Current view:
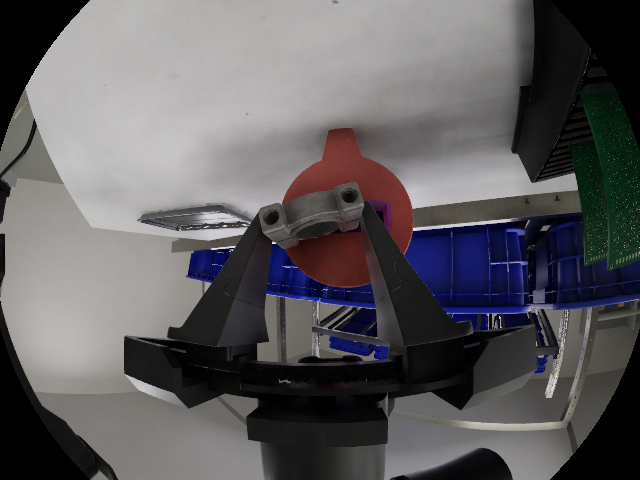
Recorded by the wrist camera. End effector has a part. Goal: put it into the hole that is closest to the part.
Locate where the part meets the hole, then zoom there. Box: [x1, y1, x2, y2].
[150, 80, 380, 310]
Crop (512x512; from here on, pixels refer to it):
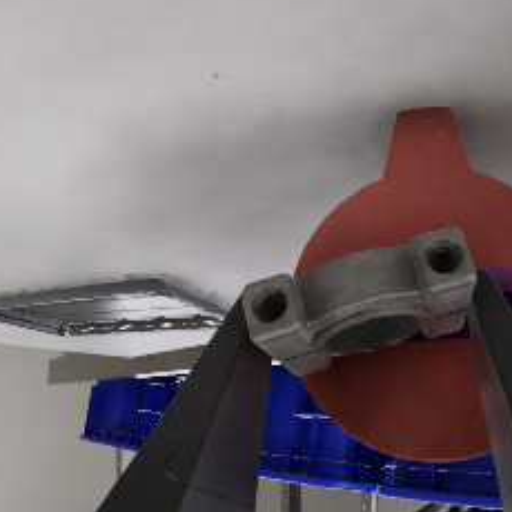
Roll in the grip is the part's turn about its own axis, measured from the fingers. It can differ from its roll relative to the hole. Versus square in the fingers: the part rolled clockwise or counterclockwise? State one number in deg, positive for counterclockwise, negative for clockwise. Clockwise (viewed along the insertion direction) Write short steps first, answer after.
Across its leading end, its midline runs from (289, 355) to (455, 308)
Square in the fingers, that would run from (287, 337) to (459, 327)
So it's rolled about 13° counterclockwise
Final answer: 13
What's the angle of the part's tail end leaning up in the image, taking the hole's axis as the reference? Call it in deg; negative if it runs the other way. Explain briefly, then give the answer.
Leading end at (372, 332)
30 mm back along its center line: (360, 294)
If it were straight, that would be at (346, 309)
The difference has a component of 14.4 px up in the image
At about 4.48 px/mm, that's 14.4 / 4.48 = 3.2 mm
Its tail end leans asin(3.2 / 30) = 6° that way, so its leading end points down in the image
Final answer: 6
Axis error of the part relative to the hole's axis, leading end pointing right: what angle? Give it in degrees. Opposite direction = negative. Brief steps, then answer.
Leading end at (372, 332)
30 mm back along its center line: (360, 294)
If it were straight, that would be at (346, 309)
The difference has a component of 13.3 px right
At about 4.49 px/mm, that's 13.3 / 4.49 = 3.0 mm
Its tail end leans asin(3.0 / 30) = 6° that way, so its leading end points left
Final answer: -6
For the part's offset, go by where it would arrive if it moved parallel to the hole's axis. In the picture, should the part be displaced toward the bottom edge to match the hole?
No
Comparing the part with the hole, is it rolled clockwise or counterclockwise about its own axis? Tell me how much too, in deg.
Counterclockwise, 15°
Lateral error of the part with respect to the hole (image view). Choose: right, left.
Left
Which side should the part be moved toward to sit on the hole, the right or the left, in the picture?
right
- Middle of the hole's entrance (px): (434, 305)
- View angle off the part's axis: 16°
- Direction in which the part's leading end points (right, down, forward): [0.08, 0.22, 0.97]
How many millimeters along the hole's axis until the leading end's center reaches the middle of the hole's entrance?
Can't tell exactly from nearly end-on: about 0 to 4 mm. A look from the side would help.
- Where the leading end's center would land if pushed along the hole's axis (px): (374, 333)
